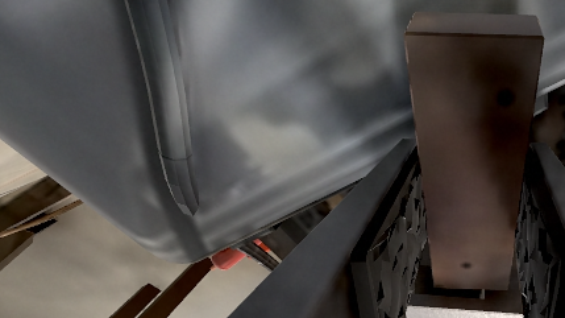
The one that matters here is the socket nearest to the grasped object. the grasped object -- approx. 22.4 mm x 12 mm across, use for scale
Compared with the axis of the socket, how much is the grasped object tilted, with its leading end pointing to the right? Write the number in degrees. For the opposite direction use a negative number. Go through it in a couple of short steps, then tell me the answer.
Leading end at (471, 274)
50 mm back along its center line: (473, 119)
If it were straight, that would be at (490, 106)
The difference has a component of 16.5 px to the left
At about 4.68 px/mm, that's 16.5 / 4.68 = 3.5 mm
Its rear end leans asin(3.5 / 50) = 4° that way, so its leading end points to the right
Final answer: +4

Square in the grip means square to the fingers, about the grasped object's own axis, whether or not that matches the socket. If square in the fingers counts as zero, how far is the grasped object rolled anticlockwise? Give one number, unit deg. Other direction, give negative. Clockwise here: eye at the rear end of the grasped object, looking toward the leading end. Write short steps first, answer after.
Across its leading end, its midline runs from (435, 273) to (507, 275)
Square in the fingers, that would run from (435, 273) to (507, 275)
So it's rolled about 0°
Final answer: 0

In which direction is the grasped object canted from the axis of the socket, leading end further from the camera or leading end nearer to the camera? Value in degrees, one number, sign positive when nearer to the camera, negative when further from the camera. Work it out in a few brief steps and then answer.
If it were straight, the grasped object would be seen about 49° from end-on
It's seen about 39° from end-on
Its rear end leans 49 - 39 = 10° nearer to the camera, so its leading end points further from the camera
Final answer: -10

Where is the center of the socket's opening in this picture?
(447, 281)

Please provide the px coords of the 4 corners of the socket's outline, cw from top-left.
(412, 264), (484, 270), (484, 299), (405, 293)

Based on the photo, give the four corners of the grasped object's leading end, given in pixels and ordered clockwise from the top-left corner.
(437, 259), (506, 261), (508, 290), (433, 288)

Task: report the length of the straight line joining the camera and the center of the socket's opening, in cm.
11.0 cm

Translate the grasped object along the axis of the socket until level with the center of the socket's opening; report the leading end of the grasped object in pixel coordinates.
(470, 281)
